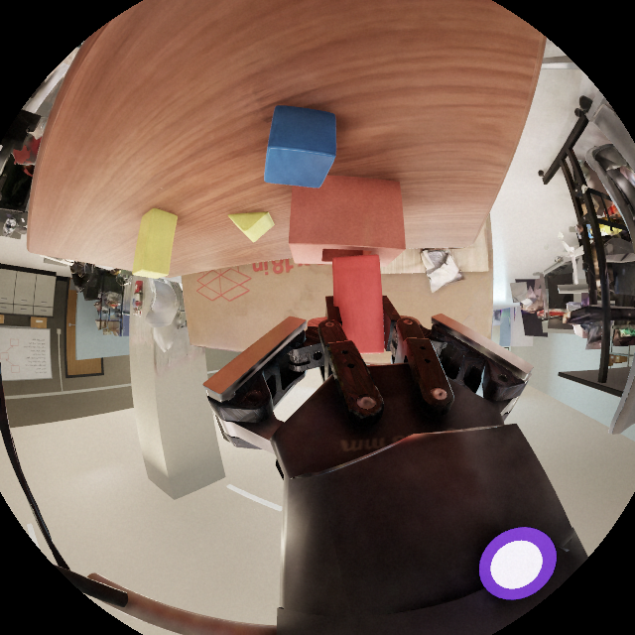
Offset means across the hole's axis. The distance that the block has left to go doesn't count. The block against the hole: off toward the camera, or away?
toward the camera
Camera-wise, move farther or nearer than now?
Farther
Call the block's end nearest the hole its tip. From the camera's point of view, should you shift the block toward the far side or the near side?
The far side
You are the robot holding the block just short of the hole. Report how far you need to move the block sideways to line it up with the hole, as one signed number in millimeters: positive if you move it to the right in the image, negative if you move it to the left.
-8.2 mm
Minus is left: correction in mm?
-8.2 mm
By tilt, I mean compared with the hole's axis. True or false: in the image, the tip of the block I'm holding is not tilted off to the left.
False
